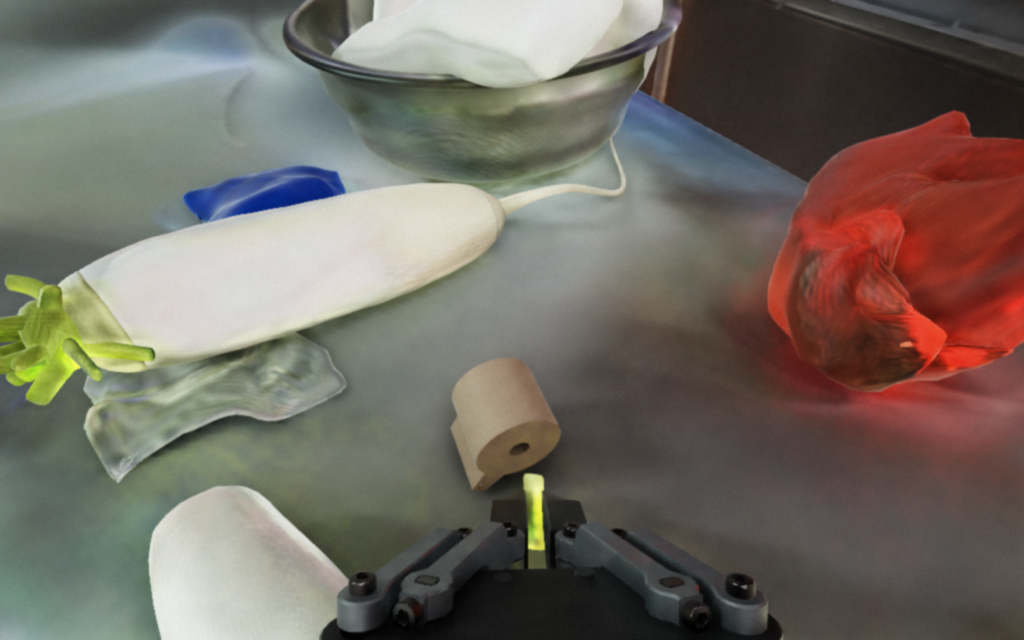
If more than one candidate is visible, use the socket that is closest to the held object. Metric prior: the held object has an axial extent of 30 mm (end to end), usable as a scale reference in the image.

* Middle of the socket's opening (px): (519, 449)
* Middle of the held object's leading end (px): (532, 473)
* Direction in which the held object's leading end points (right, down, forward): [0.00, -0.87, 0.49]
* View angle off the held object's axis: 77°
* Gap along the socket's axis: 16 mm
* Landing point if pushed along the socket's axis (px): (518, 442)
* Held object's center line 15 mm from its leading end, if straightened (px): (547, 505)
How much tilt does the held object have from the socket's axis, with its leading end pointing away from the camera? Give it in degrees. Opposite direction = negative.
-11
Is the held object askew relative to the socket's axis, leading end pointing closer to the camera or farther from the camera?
Closer
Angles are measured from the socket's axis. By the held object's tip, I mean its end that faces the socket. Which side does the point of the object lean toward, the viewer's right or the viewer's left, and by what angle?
The viewer's right, 23°
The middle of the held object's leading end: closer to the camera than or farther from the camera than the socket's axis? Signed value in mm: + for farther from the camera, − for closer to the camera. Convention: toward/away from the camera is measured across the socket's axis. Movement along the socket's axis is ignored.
-6
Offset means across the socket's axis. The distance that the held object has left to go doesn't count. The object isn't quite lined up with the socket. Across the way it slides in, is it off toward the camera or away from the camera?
toward
